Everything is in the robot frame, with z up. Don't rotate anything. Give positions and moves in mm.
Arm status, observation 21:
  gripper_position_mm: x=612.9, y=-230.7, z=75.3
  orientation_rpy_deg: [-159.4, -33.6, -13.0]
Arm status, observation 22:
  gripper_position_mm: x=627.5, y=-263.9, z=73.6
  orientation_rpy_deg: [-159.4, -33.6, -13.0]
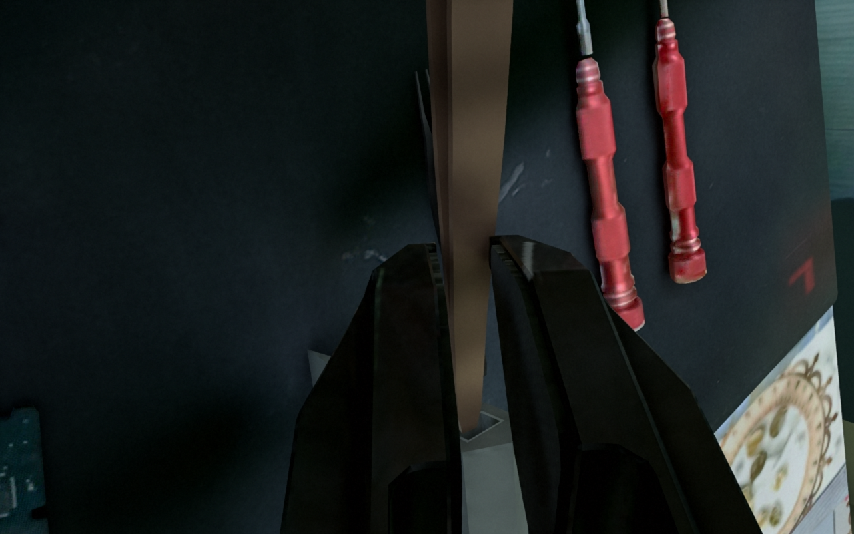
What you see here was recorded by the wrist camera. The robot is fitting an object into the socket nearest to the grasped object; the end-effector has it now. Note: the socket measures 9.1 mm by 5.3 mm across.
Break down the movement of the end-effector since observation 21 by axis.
x=14.6, y=-33.2, z=-1.7
